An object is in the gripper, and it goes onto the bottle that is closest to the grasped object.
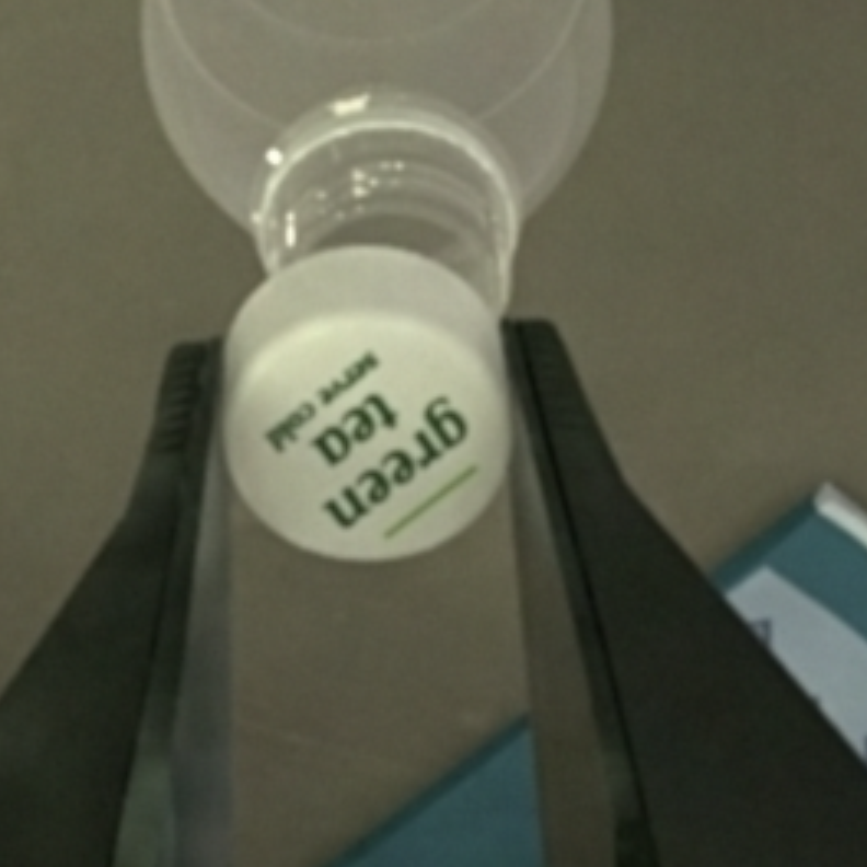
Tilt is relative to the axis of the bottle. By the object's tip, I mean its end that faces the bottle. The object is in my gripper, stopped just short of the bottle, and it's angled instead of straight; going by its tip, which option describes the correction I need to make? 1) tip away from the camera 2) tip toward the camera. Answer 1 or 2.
2
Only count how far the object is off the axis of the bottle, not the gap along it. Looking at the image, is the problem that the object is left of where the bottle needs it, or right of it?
It's left of it.
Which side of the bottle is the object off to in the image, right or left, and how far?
Left, 3.2 mm
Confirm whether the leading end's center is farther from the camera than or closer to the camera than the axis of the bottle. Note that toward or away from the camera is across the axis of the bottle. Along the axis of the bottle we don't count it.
farther
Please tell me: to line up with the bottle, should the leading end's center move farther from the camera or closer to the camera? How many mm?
5.0 mm closer
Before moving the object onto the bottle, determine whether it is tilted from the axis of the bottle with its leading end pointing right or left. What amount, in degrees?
1° left
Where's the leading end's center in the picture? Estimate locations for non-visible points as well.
(364, 370)
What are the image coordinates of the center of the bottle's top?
(390, 299)
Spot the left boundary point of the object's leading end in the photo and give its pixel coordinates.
(223, 375)
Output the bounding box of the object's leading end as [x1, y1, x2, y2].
[223, 245, 505, 489]
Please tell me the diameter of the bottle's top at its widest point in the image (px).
224
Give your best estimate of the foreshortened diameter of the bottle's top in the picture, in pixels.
187
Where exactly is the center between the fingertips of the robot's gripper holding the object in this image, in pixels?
(367, 448)
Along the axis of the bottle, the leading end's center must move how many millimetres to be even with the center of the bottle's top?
5.3 mm
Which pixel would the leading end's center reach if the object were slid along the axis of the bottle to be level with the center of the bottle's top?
(363, 338)
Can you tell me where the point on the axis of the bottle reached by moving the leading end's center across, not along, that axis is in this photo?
(392, 330)
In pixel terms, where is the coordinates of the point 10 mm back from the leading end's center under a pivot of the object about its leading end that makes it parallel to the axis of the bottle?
(366, 433)
